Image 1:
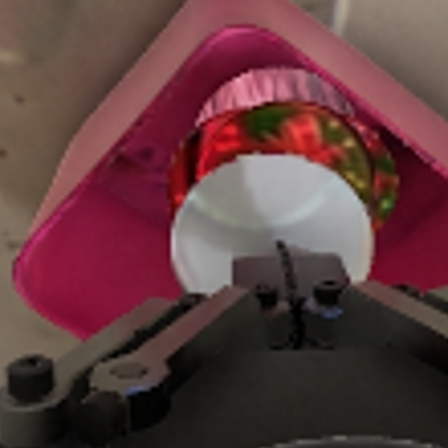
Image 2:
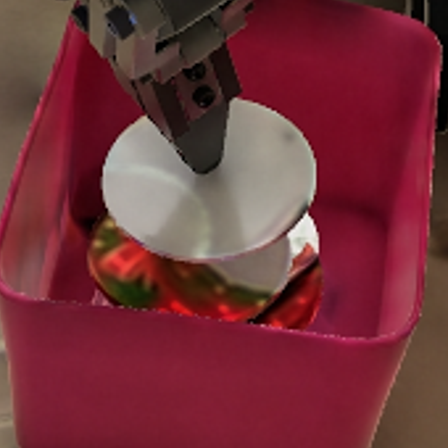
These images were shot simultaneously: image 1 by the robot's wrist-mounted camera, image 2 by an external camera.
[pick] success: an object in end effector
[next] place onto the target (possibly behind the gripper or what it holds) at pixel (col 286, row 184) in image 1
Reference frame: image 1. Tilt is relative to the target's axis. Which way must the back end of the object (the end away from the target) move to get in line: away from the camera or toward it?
Away from the camera
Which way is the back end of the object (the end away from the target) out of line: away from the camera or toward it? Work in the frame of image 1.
Toward it
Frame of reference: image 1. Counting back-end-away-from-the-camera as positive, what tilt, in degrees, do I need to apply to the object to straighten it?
8 degrees
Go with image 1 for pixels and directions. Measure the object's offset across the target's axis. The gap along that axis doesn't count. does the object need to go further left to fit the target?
no
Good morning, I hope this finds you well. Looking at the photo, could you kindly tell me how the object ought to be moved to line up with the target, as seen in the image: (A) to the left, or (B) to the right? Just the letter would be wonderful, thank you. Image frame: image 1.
B
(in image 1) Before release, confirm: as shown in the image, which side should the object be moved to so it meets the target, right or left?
Right
